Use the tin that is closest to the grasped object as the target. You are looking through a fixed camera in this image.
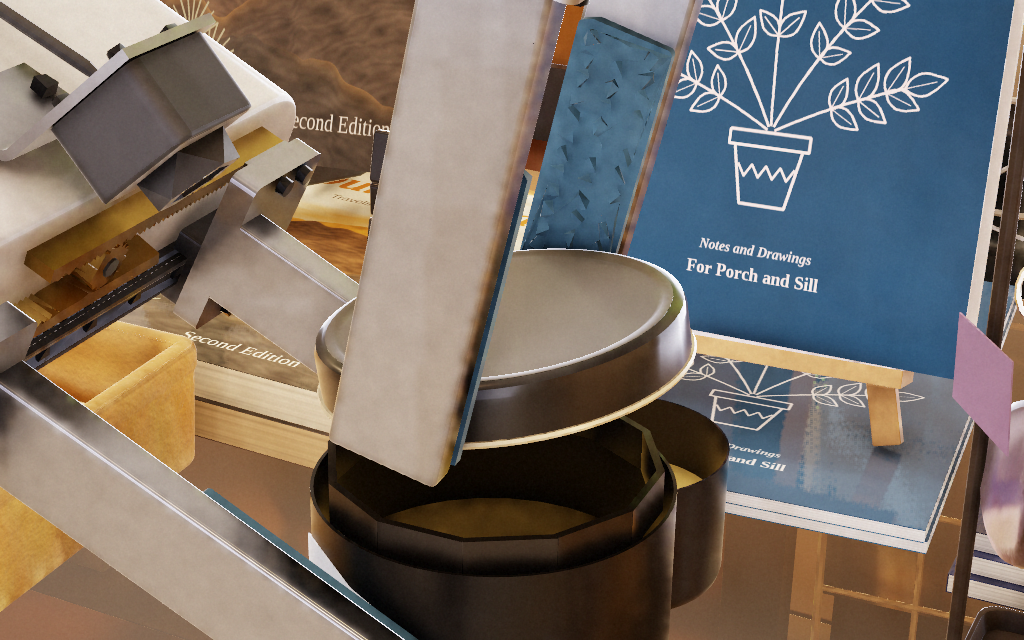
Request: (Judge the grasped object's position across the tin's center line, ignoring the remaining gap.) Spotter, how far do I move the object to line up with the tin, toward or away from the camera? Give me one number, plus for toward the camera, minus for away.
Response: +11.0 mm

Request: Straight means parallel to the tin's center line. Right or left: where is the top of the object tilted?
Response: left

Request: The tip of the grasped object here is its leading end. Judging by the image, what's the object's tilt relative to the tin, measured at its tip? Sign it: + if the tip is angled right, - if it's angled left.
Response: 9°

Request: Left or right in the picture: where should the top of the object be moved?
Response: Right

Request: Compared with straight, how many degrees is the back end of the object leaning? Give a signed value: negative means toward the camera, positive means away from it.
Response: +3°

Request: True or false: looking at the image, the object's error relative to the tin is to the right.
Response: True
